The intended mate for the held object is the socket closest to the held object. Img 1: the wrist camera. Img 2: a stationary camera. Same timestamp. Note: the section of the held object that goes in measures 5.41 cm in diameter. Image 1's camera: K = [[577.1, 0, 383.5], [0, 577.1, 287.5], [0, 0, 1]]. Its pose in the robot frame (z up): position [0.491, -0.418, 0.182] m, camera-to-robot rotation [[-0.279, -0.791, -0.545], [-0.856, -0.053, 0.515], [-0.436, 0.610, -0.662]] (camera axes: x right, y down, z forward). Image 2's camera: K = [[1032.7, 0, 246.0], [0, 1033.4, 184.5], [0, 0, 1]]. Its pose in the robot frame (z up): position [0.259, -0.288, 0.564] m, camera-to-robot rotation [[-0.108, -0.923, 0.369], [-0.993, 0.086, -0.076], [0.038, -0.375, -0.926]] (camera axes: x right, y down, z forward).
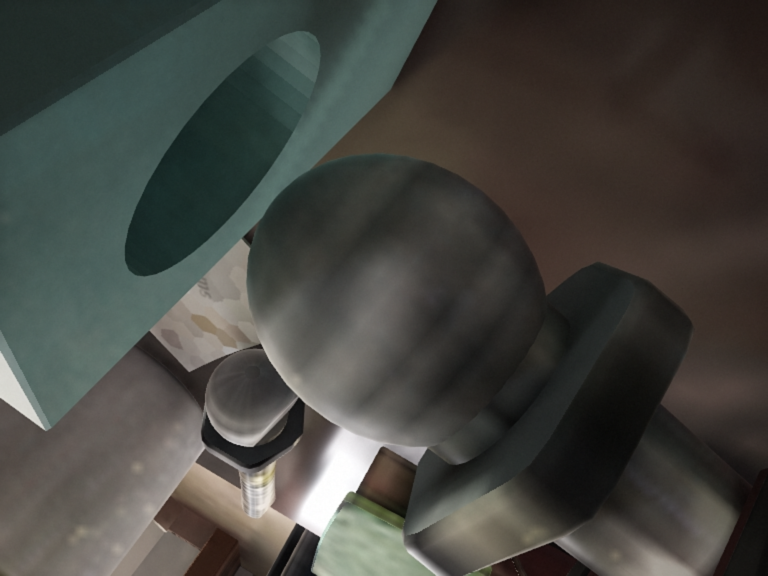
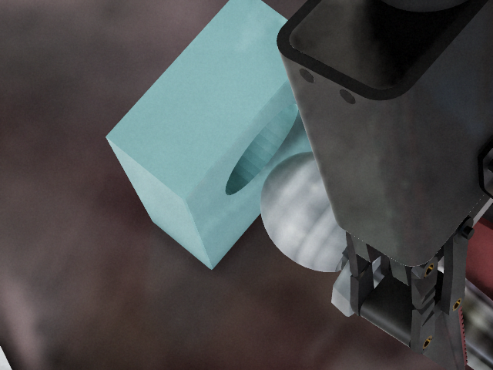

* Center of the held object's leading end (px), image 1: (277, 201)
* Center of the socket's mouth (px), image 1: (231, 161)
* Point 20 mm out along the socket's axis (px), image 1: (315, 225)
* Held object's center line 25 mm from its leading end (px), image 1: (374, 280)
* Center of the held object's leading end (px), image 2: (272, 172)
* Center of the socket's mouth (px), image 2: (262, 150)
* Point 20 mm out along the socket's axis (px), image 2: (294, 175)
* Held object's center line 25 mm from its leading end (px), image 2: (312, 203)
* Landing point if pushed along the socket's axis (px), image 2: (255, 159)
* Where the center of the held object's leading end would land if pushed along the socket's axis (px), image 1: (235, 169)
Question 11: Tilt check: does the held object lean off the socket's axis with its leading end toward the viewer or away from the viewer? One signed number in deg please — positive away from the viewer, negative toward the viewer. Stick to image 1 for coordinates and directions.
1
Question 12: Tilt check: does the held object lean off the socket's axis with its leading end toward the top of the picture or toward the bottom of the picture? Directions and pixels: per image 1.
Up
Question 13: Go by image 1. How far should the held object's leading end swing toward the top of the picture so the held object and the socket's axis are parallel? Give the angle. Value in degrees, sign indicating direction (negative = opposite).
-2
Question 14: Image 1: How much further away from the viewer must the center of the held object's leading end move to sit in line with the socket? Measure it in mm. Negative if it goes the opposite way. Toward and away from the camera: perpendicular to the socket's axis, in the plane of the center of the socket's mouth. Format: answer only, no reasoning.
-5.4
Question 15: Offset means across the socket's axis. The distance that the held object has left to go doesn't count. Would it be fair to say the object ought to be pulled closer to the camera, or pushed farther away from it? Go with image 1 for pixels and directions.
pulled
